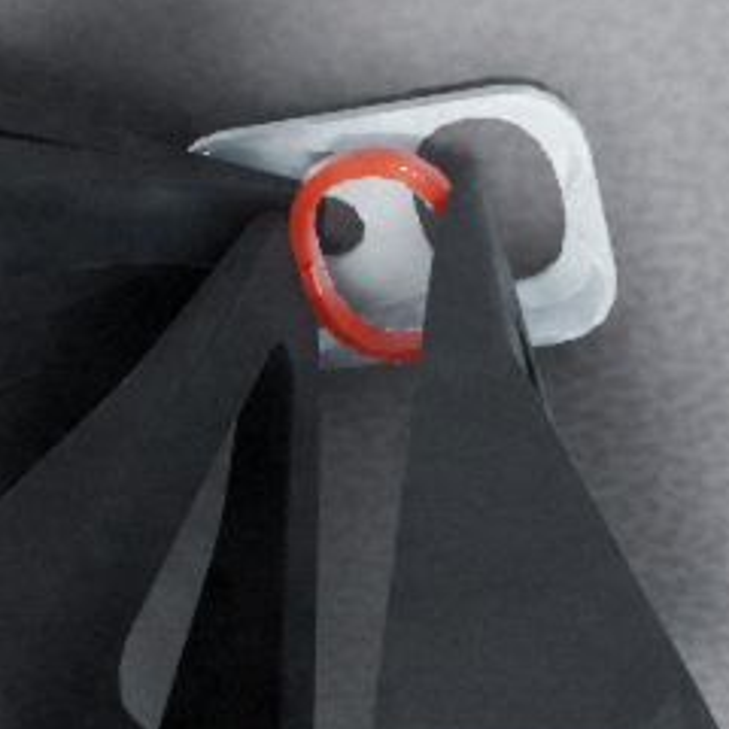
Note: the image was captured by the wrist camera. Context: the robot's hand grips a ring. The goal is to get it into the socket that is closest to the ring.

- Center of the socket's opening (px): [388, 241]
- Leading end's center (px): [387, 247]
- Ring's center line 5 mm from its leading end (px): [382, 271]
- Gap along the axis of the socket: 5 mm
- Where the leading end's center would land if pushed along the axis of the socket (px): [391, 226]
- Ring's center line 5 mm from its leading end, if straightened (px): [384, 272]
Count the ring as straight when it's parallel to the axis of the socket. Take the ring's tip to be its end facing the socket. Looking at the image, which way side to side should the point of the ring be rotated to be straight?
Left
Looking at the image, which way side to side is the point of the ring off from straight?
Right
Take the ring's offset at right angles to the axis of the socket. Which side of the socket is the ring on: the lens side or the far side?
the lens side
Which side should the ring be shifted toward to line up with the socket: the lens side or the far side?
the far side
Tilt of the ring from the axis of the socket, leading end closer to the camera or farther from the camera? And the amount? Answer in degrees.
Farther, 0.8°
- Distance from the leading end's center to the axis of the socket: 2 mm
